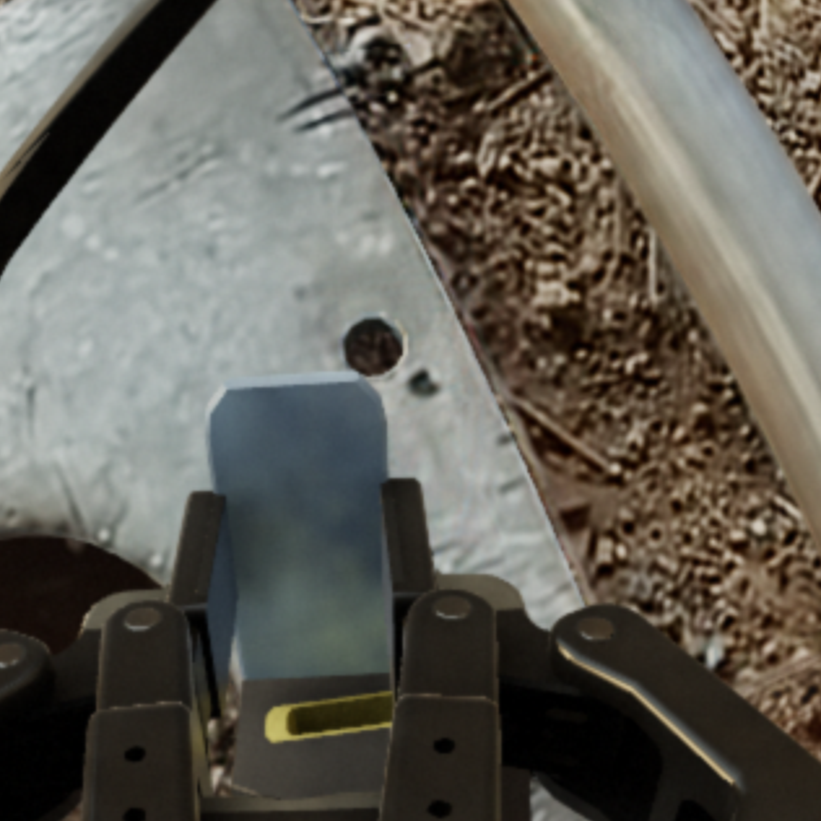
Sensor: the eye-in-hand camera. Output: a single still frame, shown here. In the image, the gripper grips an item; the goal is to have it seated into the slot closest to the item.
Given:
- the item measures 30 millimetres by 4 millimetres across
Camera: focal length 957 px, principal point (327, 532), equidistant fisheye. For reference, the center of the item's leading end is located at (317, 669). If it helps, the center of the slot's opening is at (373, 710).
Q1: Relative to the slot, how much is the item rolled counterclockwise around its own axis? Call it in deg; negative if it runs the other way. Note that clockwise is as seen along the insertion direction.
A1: 0

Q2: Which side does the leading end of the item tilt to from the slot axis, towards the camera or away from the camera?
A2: Away

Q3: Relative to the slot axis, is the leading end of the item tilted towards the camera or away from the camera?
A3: Away

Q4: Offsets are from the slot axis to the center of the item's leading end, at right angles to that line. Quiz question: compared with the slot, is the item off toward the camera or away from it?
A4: Away from it

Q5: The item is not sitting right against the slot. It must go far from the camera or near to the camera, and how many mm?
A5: Near to the camera, by 9 mm.

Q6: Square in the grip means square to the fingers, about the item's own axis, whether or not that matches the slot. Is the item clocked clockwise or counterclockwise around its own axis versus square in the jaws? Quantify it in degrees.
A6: 0°
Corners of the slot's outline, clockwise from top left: (287, 708), (459, 684), (464, 712), (286, 736)
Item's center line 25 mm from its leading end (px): (307, 569)
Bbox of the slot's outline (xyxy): [286, 684, 464, 736]
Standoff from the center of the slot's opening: 6 mm
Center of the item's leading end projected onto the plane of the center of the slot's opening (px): (321, 691)
